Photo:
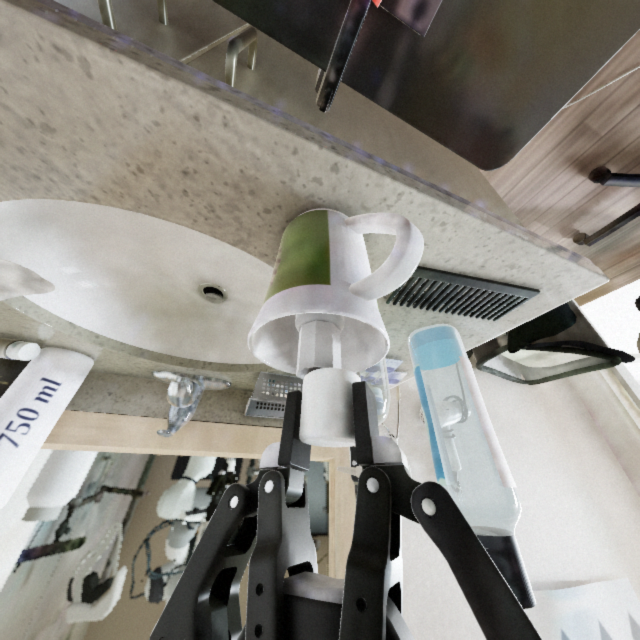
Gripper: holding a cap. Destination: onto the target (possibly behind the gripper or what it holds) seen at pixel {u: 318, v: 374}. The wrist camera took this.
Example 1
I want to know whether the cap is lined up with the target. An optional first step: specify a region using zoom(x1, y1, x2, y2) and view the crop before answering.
zoom(260, 310, 400, 450)
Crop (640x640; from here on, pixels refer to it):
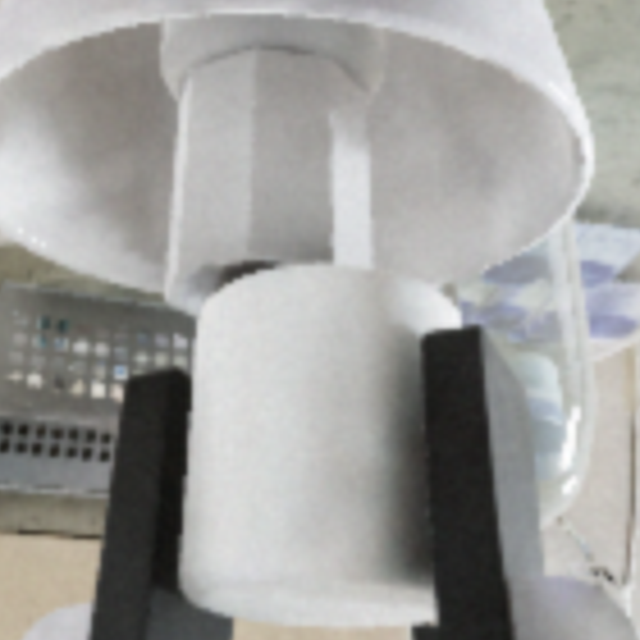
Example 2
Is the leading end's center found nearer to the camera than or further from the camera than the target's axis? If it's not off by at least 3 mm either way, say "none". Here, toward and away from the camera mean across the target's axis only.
Nearer
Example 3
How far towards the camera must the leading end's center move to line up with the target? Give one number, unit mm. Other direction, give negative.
-5
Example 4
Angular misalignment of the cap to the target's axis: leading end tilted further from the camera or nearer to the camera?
Further
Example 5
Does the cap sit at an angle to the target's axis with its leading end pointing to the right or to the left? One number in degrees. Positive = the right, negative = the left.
1
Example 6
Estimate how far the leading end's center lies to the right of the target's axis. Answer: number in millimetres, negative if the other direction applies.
8
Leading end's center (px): (329, 315)
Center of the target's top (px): (267, 296)
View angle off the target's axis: 69°
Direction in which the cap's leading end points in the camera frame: [0.04, -0.80, 0.60]
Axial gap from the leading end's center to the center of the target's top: 4 mm
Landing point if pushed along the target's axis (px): (329, 284)
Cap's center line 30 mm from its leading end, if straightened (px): (332, 567)
